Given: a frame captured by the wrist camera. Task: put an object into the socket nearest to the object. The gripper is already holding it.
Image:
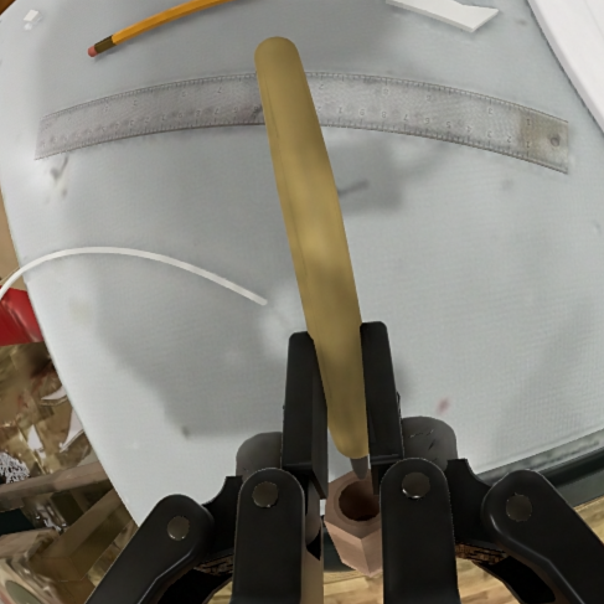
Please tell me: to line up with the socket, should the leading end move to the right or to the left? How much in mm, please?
1.9 mm left
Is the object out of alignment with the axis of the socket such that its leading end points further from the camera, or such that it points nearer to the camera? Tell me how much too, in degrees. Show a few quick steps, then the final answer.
If it were straight, the object would be seen about 30° from end-on
It's seen about 35° from end-on
Its rear end leans 35 - 30 = 5° further from the camera, so its leading end points nearer to the camera
Final answer: 5 degrees nearer
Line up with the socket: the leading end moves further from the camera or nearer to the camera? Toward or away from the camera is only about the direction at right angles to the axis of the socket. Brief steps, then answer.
Leading end at [362, 475], socket at [361, 500]
Gap along the axis ≈ 3.6 mm
Pushed straight in, it lands at [362, 480]
Its miss has a component of 19.2 px further from the camera
Scale that way ≈ 2.37 px/mm
Offset = 19.2 / 2.37 = 8.1 mm
Final answer: nearer
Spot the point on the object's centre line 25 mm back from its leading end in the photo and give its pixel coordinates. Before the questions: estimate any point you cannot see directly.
[354, 431]
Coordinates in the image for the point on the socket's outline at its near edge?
[365, 521]
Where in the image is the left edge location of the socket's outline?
[338, 504]
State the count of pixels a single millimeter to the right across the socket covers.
2.8
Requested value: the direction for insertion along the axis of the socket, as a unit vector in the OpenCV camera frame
[0.20, 0.68, 0.71]
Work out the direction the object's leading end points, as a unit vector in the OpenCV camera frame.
[0.19, 0.73, 0.65]
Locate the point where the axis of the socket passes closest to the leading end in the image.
[360, 496]
